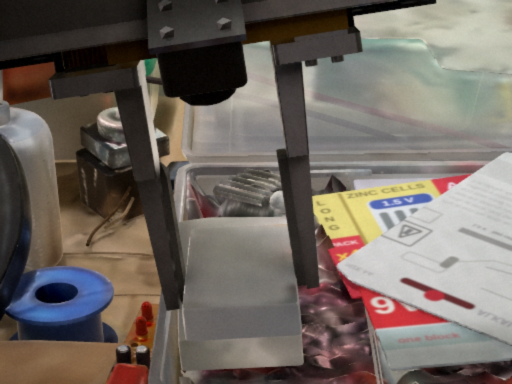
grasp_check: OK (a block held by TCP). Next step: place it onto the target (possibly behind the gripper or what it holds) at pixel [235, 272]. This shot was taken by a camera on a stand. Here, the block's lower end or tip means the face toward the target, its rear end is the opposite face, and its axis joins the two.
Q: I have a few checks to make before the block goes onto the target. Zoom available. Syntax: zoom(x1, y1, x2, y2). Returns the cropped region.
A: zoom(130, 114, 400, 384)
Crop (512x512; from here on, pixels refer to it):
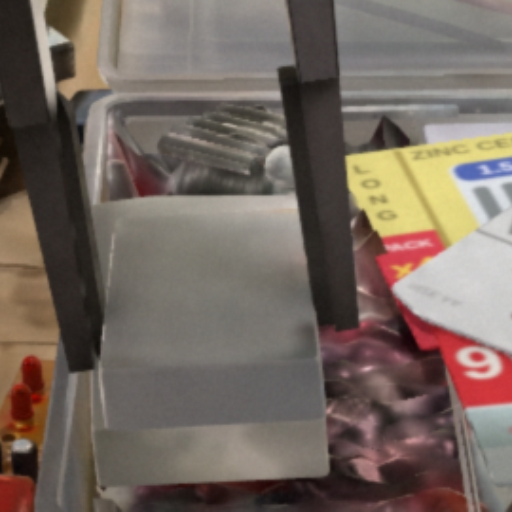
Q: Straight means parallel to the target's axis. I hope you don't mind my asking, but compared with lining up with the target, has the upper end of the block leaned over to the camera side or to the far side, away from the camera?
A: Far side
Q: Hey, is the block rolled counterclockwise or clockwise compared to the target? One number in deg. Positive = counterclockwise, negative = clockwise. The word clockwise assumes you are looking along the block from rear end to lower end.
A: -1
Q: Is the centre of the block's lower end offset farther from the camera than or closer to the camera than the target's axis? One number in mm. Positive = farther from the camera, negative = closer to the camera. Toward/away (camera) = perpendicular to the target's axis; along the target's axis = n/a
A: -30.1
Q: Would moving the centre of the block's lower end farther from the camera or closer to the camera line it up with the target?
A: farther
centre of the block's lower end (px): (214, 338)
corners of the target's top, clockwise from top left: (87, 197), (300, 187), (330, 419), (84, 431)
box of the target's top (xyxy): [84, 187, 330, 431]
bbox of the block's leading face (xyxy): [104, 260, 327, 431]
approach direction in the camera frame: [0.03, 0.89, 0.46]
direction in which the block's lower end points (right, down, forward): [0.05, 0.96, 0.26]
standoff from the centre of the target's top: 9.7 mm
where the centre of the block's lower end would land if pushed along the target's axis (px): (216, 386)
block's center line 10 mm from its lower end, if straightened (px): (212, 288)
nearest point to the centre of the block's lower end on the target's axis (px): (198, 253)
